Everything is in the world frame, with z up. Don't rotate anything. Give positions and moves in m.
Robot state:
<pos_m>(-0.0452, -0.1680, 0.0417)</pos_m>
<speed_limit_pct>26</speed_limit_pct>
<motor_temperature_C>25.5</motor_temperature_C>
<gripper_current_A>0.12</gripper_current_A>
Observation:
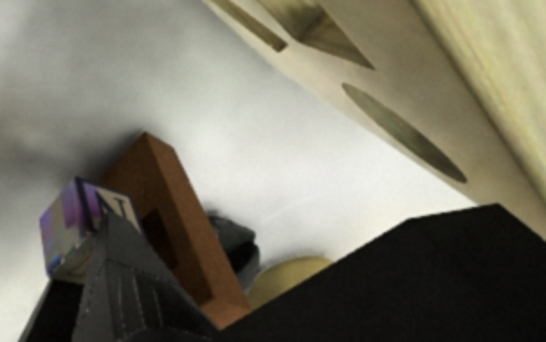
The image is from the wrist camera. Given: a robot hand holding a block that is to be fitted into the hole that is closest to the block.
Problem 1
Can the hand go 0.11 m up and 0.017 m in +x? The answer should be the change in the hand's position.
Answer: (0.0170, 0.0000, 0.1100)
